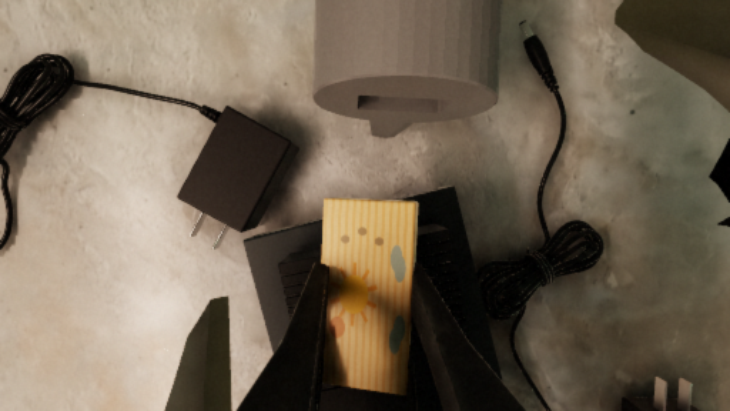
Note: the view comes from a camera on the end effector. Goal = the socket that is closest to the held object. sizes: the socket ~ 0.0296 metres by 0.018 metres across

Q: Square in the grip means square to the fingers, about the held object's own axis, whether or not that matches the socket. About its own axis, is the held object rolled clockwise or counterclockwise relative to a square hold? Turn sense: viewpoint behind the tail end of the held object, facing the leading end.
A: counterclockwise

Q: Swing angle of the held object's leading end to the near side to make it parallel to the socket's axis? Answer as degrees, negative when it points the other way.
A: 0

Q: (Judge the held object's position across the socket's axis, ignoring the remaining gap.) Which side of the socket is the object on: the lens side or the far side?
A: the lens side

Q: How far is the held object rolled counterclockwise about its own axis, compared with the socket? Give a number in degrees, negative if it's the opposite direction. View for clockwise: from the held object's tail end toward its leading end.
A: +14
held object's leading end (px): (373, 199)
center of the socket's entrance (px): (402, 105)
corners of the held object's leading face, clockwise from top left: (323, 197), (337, 197), (418, 201), (416, 202)
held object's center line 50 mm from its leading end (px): (366, 351)
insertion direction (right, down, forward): [0.04, -1.00, -0.03]
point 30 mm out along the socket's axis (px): (398, 195)
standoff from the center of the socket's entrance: 31.7 mm
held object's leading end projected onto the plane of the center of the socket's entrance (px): (377, 100)
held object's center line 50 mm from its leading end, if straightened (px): (366, 351)
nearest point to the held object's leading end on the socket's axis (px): (398, 200)
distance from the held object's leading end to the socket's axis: 9.4 mm
